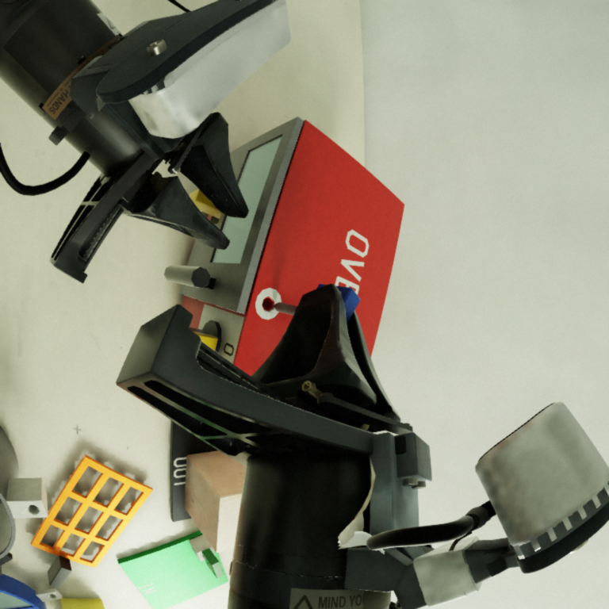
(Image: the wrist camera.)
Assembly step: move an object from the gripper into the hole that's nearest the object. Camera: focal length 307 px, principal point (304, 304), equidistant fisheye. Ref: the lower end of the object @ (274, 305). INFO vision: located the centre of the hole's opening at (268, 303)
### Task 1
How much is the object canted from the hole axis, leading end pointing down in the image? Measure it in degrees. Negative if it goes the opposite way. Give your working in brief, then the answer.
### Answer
Leading end at (274, 305)
10 mm back along its center line: (284, 308)
If it were straight, that would be at (284, 308)
The difference has a component of 0.1 px down in the image
At about 1.62 px/mm, that's 0.1 / 1.62 = 0.1 mm
Its tail end leans asin(0.1 / 10) = 1° that way, so its leading end points up in the image
Final answer: -1

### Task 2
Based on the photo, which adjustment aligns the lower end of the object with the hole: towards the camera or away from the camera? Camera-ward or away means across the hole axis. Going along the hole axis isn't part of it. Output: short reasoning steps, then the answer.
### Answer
Leading end at (274, 305), hole at (268, 303)
Gap along the axis ≈ 1.8 mm
Pushed straight in, it lands at (273, 305)
Its miss has a component of 4.5 px away from the camera
Scale that way ≈ 1.26 px/mm
Offset = 4.5 / 1.26 = 3.6 mm
Final answer: towards

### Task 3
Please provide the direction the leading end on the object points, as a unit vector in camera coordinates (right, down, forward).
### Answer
[-0.66, -0.13, 0.74]

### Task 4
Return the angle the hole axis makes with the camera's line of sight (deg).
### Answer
36
